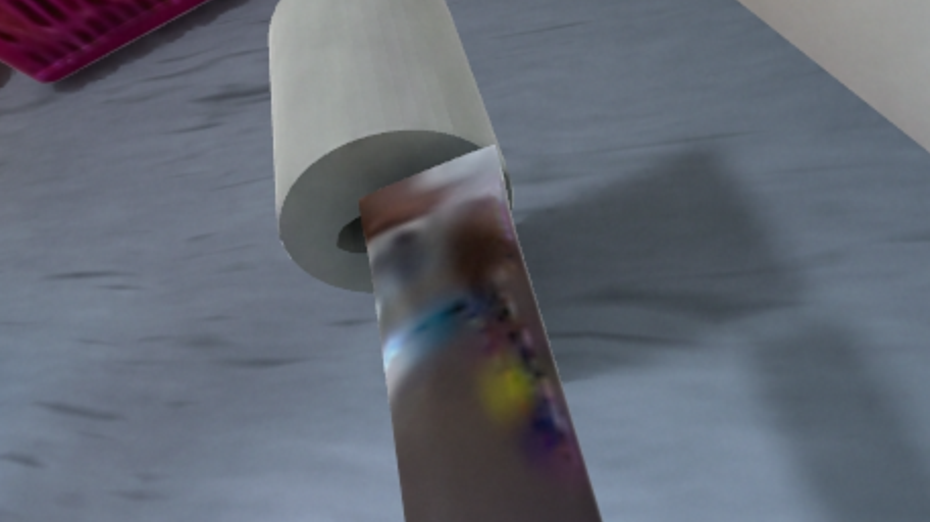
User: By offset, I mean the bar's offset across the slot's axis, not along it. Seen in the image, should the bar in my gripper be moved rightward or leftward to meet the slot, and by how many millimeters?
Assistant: Leftward, 5.7 mm
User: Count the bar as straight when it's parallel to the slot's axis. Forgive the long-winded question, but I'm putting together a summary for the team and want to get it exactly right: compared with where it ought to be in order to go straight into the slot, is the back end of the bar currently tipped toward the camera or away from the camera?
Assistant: Away
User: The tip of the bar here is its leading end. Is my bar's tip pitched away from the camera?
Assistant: No.
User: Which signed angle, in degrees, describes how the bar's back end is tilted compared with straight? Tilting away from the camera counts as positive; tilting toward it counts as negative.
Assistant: +3°
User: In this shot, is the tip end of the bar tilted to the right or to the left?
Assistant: It's tilted to the right.
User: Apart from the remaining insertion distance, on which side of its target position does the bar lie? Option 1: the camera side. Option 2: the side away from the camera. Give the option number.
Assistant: 1
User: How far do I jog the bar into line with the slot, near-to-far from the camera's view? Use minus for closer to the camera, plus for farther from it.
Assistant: +12.4 mm
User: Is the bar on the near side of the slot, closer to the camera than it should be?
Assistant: Yes
